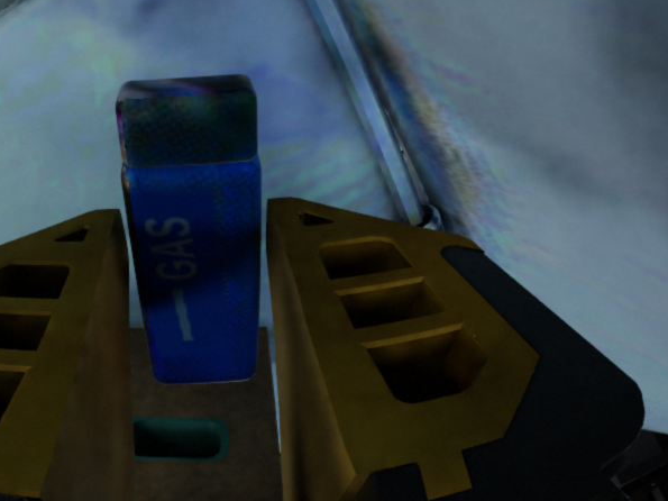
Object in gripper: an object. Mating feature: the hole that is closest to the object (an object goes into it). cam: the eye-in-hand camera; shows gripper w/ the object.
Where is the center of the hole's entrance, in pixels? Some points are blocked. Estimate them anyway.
(174, 439)
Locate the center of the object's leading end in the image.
(204, 370)
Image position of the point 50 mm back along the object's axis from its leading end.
(191, 181)
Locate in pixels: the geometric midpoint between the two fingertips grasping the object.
(194, 220)
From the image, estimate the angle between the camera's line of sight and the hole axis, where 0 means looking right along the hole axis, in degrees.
29.0°
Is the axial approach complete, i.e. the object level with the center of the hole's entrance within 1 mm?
no
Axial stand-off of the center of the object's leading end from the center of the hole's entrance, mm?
28 mm
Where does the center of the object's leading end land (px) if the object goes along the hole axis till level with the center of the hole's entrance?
(206, 431)
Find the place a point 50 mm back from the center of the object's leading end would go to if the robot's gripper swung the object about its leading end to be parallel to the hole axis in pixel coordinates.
(199, 181)
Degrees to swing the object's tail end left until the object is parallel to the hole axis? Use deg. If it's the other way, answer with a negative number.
-1.3
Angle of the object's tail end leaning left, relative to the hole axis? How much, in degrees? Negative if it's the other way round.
1.3
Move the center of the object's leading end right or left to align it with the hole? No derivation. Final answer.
left
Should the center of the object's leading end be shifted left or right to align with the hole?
left
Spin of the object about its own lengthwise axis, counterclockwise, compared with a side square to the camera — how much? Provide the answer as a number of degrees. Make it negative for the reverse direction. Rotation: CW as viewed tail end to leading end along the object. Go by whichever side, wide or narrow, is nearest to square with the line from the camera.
-1.4
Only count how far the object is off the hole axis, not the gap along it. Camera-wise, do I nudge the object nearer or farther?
nearer
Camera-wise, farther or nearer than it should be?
Farther
